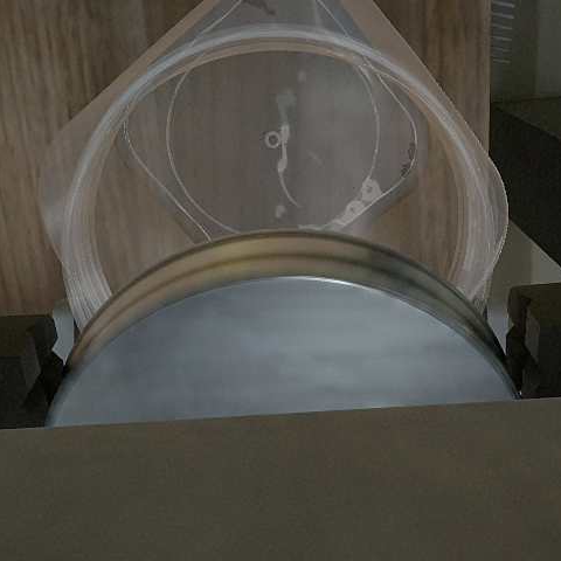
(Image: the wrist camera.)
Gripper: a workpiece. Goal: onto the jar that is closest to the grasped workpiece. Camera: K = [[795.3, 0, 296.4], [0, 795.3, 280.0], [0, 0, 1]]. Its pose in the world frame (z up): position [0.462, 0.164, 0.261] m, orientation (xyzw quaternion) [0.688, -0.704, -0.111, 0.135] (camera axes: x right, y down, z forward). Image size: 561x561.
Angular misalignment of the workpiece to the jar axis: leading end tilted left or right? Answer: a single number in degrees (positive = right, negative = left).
1
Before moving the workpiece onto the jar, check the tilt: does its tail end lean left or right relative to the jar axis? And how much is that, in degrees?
1 deg left
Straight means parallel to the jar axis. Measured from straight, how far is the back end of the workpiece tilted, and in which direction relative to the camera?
5°, away from the camera
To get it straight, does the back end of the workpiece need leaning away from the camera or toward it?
Toward the camera
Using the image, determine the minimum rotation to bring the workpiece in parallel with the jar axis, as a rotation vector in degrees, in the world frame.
[1, 5, 0]
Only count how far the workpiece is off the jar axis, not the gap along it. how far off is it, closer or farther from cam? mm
farther, 31.8 mm
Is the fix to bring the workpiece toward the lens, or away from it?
Toward the lens, 31.8 mm.
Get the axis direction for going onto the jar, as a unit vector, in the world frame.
[0.00, 0.00, -1.00]
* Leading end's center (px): (287, 440)
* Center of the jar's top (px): (279, 266)
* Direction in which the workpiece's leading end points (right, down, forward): [-0.02, -0.43, 0.90]
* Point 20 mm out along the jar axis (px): (281, 309)
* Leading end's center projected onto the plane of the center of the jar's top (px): (286, 425)
